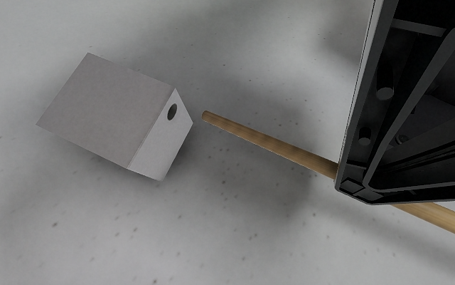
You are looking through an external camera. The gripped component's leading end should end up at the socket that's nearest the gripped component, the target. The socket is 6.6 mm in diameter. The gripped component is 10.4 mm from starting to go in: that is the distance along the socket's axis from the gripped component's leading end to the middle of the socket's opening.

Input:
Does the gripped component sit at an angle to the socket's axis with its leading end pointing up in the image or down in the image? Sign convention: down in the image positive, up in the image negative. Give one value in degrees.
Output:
-1
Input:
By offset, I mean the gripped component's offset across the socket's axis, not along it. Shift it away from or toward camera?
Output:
Toward
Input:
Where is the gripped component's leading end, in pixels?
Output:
(202, 114)
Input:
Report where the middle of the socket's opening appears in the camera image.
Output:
(172, 112)
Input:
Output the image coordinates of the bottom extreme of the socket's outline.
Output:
(169, 120)
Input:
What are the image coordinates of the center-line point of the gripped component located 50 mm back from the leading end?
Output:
(324, 166)
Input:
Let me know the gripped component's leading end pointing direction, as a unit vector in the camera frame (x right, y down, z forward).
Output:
[-0.90, -0.40, 0.16]
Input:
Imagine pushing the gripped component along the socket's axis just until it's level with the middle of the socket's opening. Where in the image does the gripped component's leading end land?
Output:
(180, 105)
